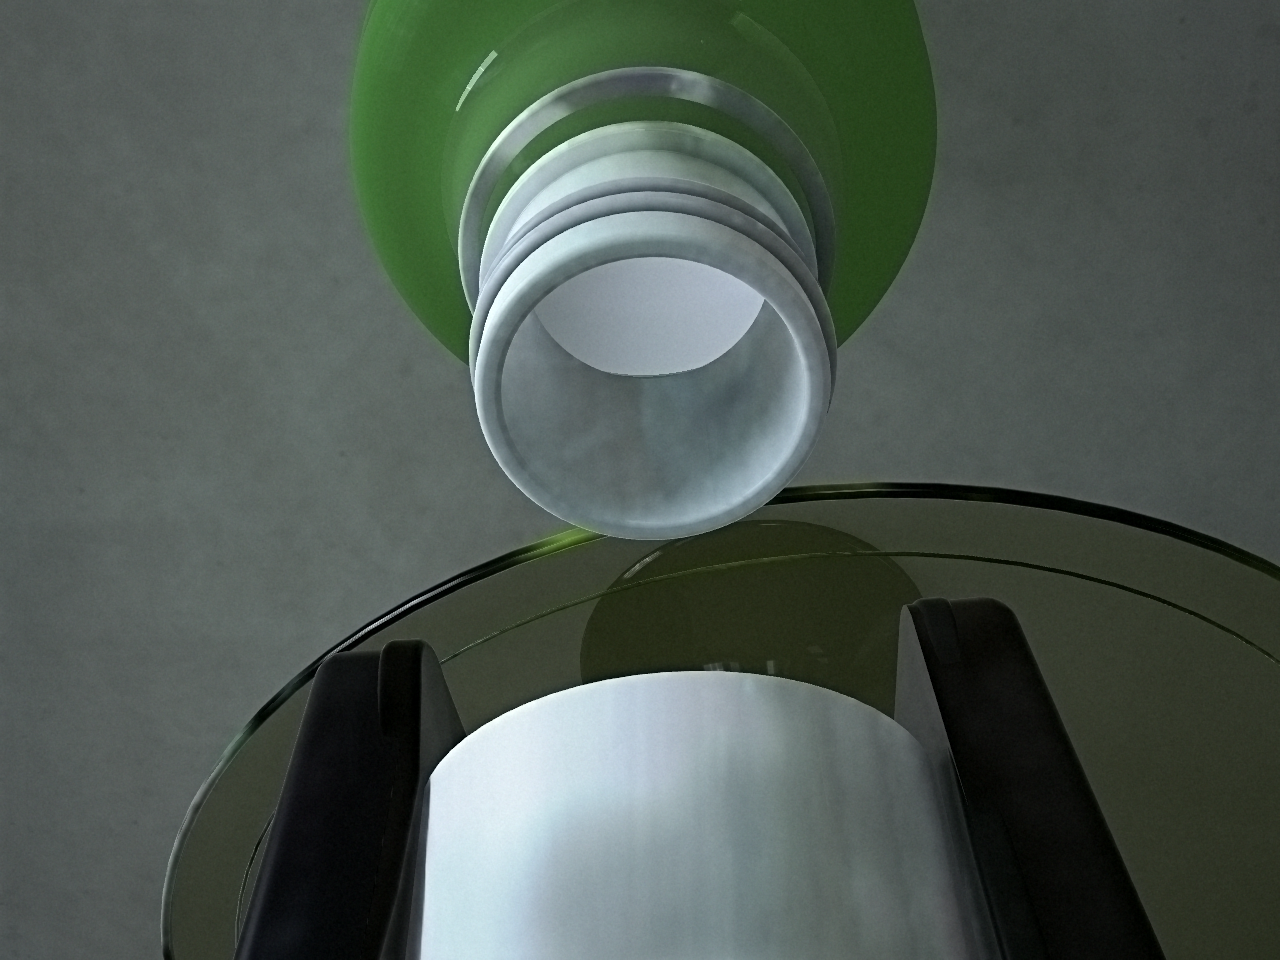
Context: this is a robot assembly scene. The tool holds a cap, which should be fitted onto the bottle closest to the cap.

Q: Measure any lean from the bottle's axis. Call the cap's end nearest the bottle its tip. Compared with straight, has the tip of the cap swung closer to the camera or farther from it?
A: closer
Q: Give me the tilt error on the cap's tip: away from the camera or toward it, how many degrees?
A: Toward the camera, 10°
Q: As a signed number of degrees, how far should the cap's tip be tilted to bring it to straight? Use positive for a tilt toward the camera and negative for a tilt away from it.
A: -10°
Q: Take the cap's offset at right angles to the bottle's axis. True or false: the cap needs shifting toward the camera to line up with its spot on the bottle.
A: True
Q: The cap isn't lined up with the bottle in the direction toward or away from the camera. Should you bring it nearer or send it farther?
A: Nearer
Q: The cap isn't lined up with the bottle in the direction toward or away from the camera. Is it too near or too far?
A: Too far
